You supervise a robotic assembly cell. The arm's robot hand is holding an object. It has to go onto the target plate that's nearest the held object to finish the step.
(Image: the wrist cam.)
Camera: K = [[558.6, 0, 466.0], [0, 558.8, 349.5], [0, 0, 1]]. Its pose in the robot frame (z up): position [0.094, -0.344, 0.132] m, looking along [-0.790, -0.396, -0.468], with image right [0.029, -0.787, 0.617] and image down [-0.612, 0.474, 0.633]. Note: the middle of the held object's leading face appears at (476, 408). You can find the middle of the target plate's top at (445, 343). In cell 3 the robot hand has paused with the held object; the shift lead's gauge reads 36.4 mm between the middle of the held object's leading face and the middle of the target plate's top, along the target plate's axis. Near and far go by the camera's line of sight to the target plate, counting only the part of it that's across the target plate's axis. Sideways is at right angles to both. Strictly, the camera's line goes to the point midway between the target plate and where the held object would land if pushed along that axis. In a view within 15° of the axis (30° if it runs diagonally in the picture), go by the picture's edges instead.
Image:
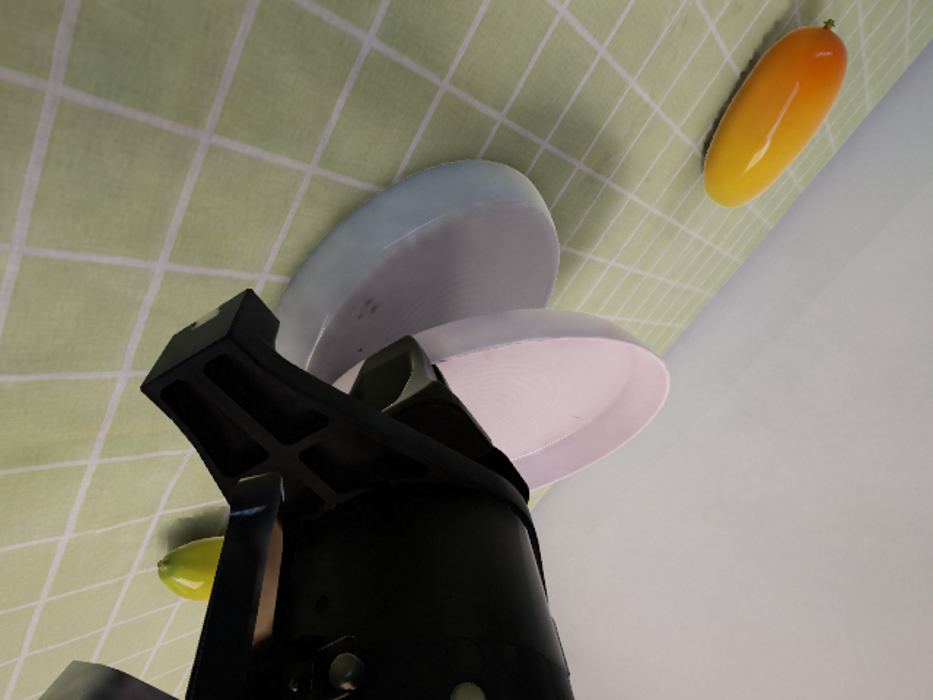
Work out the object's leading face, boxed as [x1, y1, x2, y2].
[308, 305, 633, 476]
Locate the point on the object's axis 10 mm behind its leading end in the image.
(481, 426)
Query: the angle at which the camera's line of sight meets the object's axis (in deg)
64°
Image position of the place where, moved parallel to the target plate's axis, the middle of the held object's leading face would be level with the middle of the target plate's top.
(434, 362)
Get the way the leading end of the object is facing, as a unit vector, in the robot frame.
[0.08, -0.41, -0.91]
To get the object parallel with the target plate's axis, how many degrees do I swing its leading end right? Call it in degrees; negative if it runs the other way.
-24
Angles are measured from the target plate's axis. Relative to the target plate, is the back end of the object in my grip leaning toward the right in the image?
No
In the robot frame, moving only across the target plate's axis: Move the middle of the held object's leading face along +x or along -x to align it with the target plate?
+x
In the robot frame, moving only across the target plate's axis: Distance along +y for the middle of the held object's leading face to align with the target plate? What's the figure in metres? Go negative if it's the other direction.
-0.0075
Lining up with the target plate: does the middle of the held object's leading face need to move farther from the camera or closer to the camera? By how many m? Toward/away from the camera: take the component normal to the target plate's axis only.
Closer, 0.0071 m
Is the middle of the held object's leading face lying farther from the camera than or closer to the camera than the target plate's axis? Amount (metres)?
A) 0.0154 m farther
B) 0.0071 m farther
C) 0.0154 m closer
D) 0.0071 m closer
B
